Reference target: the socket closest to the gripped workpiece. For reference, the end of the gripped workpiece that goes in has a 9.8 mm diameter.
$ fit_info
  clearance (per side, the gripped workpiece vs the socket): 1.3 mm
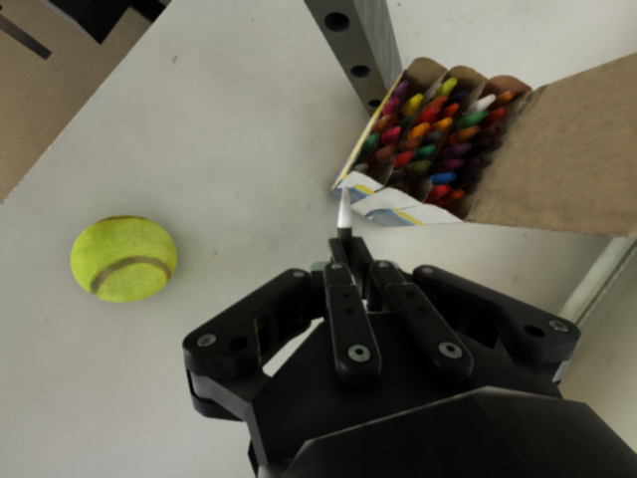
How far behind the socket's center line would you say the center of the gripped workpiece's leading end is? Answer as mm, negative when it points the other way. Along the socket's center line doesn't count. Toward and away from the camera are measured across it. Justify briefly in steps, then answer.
Leading end at (345, 186), socket at (360, 71)
Gap along the axis ≈ 72.5 mm
Pushed straight in, it lands at (361, 66)
Its miss has a component of 5.0 px toward the viewer
Scale that way ≈ 0.99 px/mm
Offset = 5.0 / 0.99 = 5.1 mm
Final answer: -5.1
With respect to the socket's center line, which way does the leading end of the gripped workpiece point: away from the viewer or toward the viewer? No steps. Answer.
Toward
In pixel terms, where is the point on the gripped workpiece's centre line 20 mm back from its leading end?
(345, 219)
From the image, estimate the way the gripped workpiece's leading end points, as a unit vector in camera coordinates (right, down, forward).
[0.00, -0.99, -0.14]
